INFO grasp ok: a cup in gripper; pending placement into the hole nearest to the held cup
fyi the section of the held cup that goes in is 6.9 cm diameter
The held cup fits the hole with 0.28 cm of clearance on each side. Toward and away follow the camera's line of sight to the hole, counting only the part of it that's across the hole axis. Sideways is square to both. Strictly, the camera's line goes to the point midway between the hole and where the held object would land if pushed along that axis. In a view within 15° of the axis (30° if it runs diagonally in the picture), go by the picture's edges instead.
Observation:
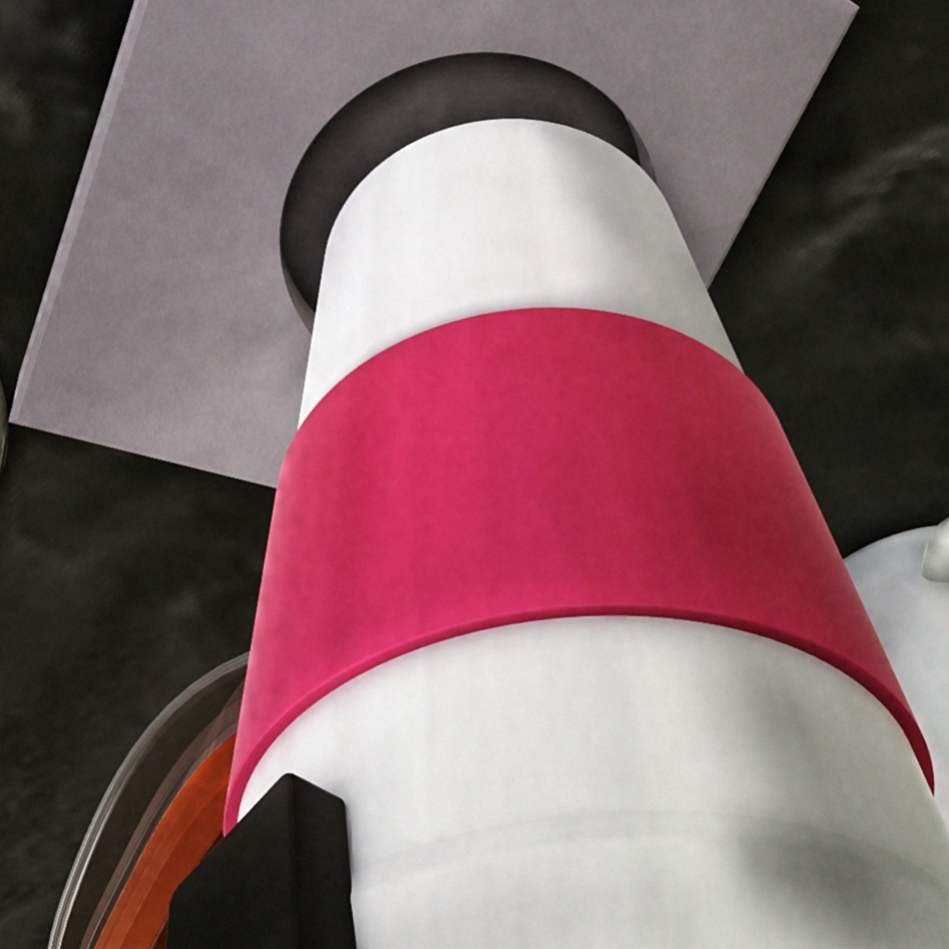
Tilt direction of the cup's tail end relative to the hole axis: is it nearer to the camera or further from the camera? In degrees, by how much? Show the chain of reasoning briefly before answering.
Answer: Leading end at [500, 269]
50 mm back along its center line: [524, 448]
If it were straight, that would be at [557, 410]
The difference has a component of 26.2 px further from the camera
At about 5.06 px/mm, that's 26.2 / 5.06 = 5.2 mm
Its tail end leans asin(5.2 / 50) = 6° that way, so its leading end points nearer to the camera
Final answer: 6° further
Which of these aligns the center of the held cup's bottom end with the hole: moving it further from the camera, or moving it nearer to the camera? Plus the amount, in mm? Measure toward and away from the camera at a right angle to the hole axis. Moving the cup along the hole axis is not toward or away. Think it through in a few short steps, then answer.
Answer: Leading end at [500, 269], hole at [471, 237]
Gap along the axis ≈ 7.1 mm
Pushed straight in, it lands at [494, 253]
Its miss has a component of 22.5 px further from the camera
Scale that way ≈ 4.53 px/mm
Offset = 22.5 / 4.53 = 5.0 mm
Final answer: 5.0 mm nearer
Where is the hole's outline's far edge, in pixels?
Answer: [530, 386]
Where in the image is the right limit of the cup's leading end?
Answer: [672, 218]
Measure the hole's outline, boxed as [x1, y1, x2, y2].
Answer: [280, 53, 659, 400]
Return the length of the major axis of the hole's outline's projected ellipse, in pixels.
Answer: 385
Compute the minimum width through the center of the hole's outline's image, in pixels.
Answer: 341
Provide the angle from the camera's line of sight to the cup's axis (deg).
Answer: 36
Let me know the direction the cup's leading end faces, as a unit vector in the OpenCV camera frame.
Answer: [-0.01, -0.60, 0.80]
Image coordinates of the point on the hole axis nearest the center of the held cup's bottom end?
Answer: [478, 254]
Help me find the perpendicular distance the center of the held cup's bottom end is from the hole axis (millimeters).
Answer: 5.7
